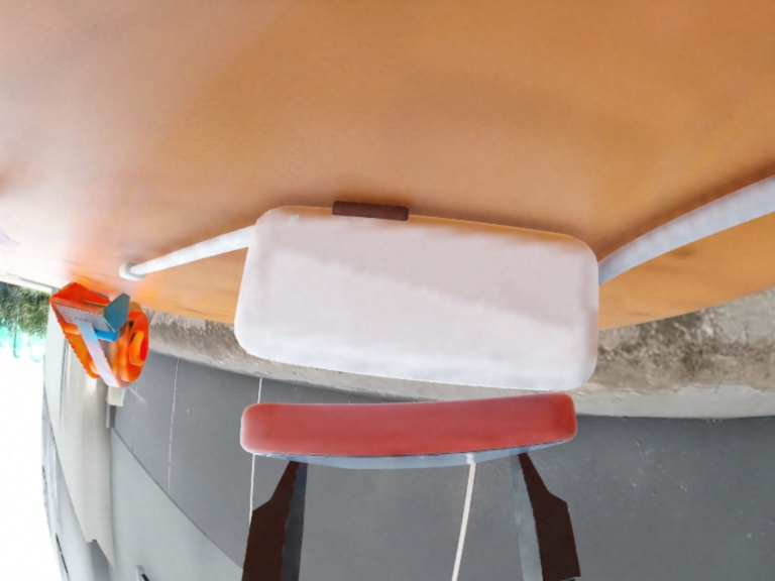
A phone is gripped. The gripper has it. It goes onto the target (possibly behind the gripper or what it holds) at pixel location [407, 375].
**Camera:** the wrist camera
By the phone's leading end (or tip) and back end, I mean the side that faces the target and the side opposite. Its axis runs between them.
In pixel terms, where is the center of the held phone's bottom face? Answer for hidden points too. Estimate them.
(407, 438)
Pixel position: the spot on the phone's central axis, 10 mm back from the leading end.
(408, 462)
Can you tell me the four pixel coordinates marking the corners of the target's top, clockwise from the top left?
(232, 354), (592, 392), (464, 380), (346, 367)
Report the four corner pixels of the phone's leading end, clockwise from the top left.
(229, 398), (586, 385), (468, 447), (346, 451)
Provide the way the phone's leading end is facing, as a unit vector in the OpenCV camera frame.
[-0.02, -0.88, 0.47]
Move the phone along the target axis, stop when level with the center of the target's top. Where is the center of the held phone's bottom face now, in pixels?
(415, 376)
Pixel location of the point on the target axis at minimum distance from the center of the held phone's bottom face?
(398, 448)
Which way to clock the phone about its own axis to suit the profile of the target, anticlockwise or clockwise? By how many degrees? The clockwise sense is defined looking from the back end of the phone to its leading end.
Clockwise, 1°
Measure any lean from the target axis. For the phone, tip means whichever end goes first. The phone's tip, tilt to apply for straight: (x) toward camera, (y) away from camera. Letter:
x
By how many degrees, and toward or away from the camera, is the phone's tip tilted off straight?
16 degrees, away from the camera.
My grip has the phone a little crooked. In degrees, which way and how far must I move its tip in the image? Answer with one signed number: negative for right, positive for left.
-8°
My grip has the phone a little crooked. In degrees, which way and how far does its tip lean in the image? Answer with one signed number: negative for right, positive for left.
8°
